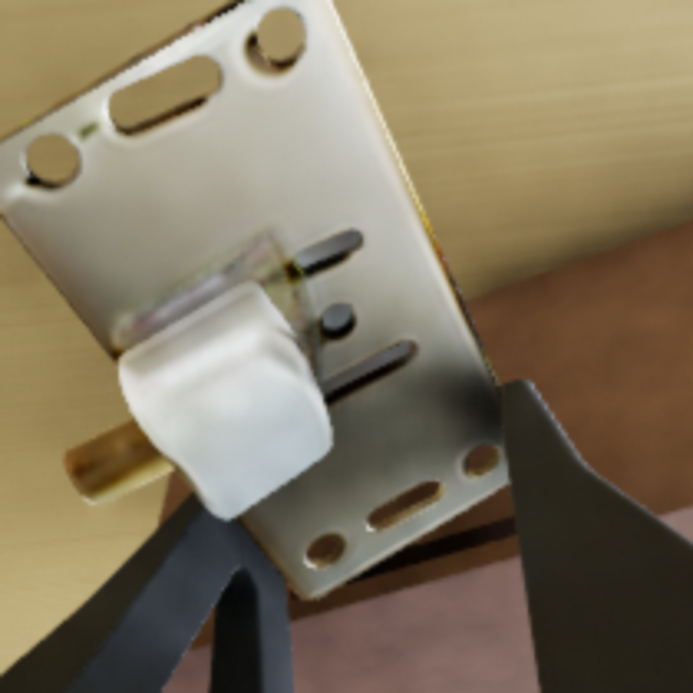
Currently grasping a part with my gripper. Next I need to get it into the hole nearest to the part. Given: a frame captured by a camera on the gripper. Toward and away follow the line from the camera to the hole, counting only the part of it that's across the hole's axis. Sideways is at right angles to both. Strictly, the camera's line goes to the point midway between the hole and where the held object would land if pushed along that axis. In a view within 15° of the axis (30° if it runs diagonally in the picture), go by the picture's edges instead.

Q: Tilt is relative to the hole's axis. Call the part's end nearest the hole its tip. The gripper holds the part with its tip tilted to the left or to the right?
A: The tip is tilted to the left.

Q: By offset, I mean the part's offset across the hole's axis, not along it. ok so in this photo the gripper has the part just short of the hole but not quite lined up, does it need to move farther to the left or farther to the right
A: farther to the left

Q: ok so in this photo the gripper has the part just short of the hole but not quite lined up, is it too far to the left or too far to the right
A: too far to the right

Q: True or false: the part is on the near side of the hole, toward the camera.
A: True

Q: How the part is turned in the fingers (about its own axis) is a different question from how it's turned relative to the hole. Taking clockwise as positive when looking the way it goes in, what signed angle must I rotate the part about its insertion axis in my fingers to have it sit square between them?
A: 19.6°

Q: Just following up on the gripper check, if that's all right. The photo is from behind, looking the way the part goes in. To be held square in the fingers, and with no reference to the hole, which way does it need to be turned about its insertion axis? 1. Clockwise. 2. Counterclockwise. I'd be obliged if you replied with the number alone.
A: 1

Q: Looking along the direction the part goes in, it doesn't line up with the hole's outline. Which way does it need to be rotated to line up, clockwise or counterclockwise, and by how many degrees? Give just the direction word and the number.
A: clockwise 22.1

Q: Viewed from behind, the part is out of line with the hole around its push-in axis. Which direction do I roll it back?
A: Clockwise
